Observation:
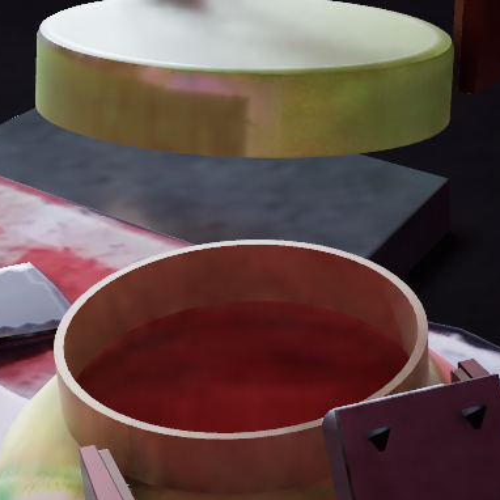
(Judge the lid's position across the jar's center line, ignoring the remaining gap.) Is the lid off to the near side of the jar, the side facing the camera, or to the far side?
far
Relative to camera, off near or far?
Far
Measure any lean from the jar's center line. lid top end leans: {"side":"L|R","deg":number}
{"side":"R","deg":6}
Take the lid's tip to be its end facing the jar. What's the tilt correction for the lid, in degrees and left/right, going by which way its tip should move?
6° right
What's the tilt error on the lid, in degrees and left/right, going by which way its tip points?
6° left
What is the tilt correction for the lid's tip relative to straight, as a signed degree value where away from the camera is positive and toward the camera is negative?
+13°
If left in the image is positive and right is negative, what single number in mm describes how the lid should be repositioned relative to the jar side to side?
+4 mm
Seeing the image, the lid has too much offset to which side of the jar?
The right
